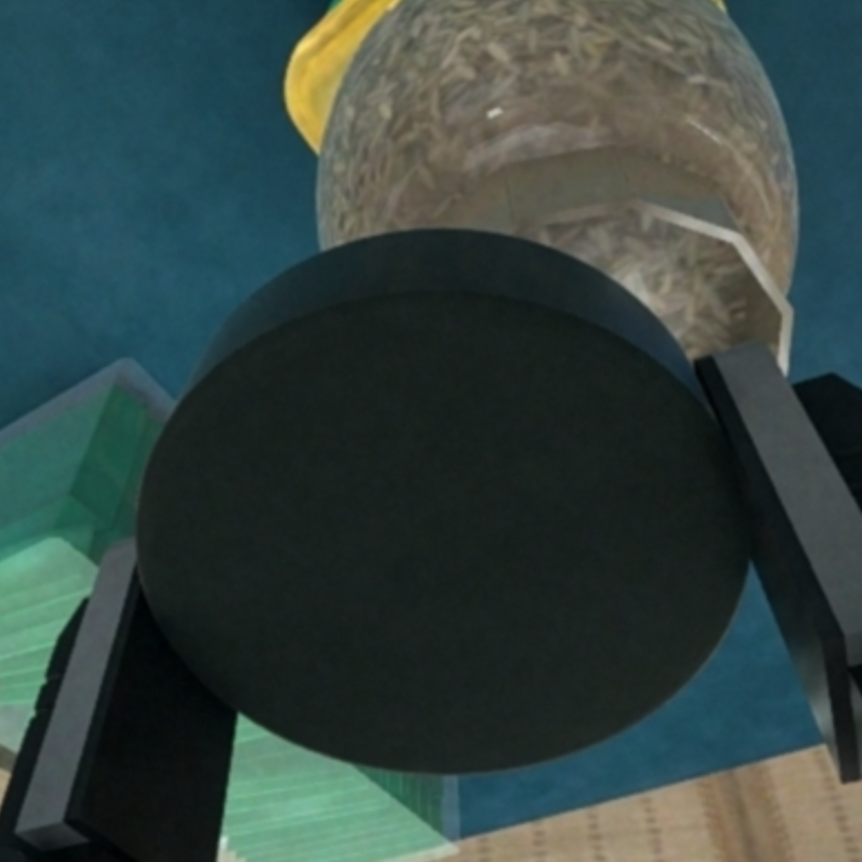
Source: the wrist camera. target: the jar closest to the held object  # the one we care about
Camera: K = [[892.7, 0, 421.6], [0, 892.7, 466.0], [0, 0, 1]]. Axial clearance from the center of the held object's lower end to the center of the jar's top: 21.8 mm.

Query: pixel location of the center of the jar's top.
[588, 388]
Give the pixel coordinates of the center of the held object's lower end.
[441, 478]
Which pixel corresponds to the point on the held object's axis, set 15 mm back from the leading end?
[439, 558]
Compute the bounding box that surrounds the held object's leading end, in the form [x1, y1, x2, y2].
[181, 224, 708, 662]
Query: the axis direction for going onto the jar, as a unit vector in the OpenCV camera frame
[-0.01, -0.67, 0.74]
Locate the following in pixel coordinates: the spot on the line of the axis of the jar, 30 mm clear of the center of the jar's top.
[626, 545]
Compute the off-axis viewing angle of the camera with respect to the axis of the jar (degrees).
38.8 degrees
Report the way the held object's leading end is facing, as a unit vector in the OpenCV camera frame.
[0.03, -0.56, 0.83]
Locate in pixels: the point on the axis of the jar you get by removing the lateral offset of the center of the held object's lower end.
[614, 495]
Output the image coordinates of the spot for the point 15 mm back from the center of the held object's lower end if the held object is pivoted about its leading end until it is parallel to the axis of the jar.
[445, 573]
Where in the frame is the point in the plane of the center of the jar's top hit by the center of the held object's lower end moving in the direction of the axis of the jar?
[437, 371]
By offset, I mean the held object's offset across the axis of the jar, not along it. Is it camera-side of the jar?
Yes.
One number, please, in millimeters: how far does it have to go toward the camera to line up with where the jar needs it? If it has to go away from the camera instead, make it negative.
-6.9 mm
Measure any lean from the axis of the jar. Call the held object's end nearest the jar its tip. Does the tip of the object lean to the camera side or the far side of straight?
It leans to the far side, by 8.9°.
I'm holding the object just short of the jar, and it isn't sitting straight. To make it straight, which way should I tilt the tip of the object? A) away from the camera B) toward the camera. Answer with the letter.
B
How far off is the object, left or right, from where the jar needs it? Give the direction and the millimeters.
20.4 mm left
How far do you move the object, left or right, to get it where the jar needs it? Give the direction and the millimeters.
20.4 mm right
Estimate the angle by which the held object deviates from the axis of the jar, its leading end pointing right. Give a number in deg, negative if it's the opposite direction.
0.9
